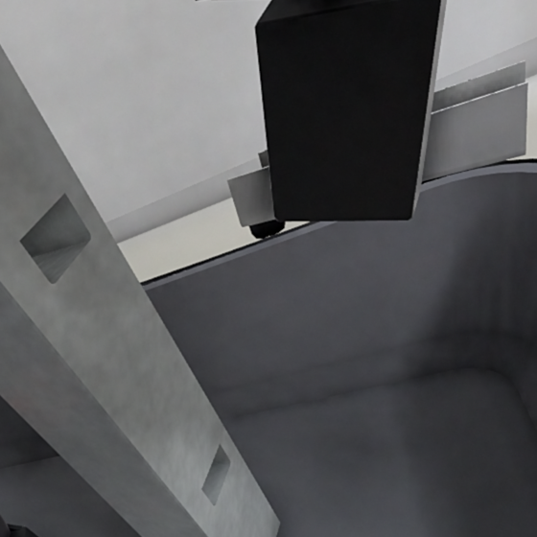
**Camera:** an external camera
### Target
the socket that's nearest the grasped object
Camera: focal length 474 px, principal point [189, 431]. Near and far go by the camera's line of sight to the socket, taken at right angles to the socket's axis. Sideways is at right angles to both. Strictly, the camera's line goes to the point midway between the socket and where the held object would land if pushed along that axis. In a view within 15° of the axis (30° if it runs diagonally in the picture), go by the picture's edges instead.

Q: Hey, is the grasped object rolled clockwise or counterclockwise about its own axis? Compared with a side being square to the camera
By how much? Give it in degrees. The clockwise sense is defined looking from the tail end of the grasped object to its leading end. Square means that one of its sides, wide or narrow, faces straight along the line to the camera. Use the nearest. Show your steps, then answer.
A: Across its leading end, its midline runs from [243, 165] to [256, 212]
Square to the camera, that would run from [245, 164] to [255, 213]
So it's rolled about 12° counterclockwise
=> 12° counterclockwise

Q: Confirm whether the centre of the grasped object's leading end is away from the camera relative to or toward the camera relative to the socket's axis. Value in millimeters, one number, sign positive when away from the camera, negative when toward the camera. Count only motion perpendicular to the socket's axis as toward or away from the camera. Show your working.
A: Leading end at [250, 189], socket at [58, 239]
Gap along the axis ≈ 31.9 mm
Pushed straight in, it lands at [87, 238]
Its miss has a component of 27.3 px away from the camera
Scale that way ≈ 3.97 px/mm
Offset = 27.3 / 3.97 = 6.9 mm
=> 6.9

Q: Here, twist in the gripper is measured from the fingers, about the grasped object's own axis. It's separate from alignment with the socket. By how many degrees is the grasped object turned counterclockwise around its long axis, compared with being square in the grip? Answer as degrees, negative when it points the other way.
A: -8

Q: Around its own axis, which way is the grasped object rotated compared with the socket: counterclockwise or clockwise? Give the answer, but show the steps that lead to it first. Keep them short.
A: Across its leading end, its midline runs from [243, 165] to [256, 212]
Matched to the socket, that would run from [242, 167] to [258, 210]
So it's rolled about 10° clockwise
=> Clockwise
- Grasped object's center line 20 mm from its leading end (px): [403, 143]
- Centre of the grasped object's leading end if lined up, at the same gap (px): [228, 185]
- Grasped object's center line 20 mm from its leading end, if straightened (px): [404, 143]
